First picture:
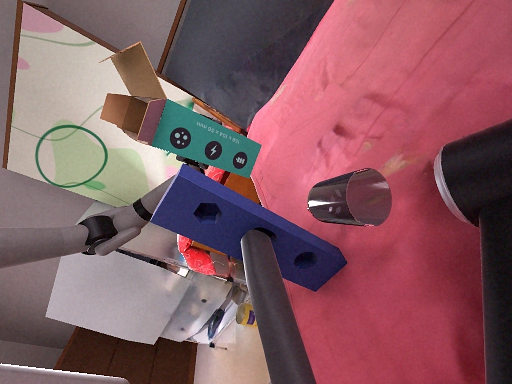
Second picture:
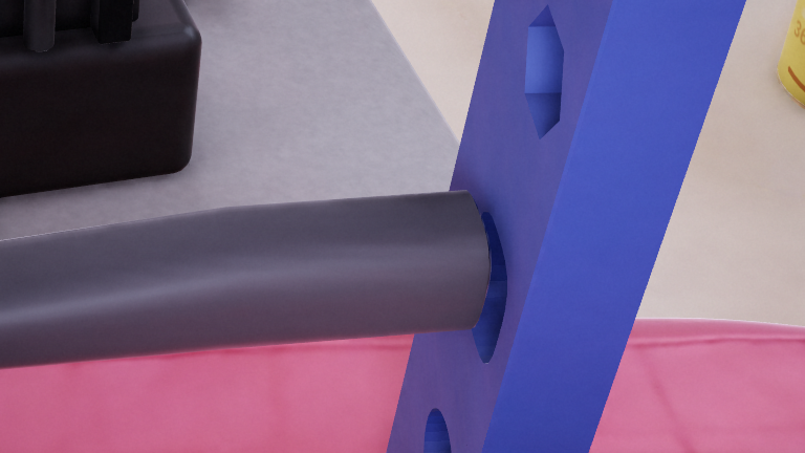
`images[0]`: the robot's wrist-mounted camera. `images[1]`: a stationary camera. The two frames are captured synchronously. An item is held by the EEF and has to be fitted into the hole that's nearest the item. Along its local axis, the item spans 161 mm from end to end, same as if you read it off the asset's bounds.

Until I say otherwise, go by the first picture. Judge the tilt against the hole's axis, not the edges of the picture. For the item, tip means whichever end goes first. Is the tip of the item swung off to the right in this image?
No.
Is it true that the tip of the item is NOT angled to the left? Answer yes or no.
no
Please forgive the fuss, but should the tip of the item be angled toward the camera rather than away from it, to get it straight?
Yes
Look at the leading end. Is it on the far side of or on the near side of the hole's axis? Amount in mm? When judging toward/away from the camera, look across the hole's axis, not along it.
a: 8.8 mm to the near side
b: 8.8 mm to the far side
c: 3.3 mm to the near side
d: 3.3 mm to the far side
c
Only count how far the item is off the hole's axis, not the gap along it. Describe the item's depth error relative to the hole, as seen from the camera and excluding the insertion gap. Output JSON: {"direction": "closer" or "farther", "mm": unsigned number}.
{"direction": "closer", "mm": 3.3}
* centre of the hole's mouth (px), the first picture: (261, 239)
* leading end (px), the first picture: (255, 240)
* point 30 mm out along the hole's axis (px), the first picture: (266, 264)
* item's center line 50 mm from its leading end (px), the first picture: (265, 285)
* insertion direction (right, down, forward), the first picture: [-0.11, -0.50, 0.86]
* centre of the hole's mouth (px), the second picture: (485, 287)
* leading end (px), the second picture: (471, 260)
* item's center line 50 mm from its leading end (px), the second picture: (205, 278)
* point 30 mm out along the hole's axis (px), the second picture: (328, 293)
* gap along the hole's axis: 3.6 mm
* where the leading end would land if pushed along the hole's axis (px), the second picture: (490, 259)
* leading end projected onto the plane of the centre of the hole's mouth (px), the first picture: (255, 237)
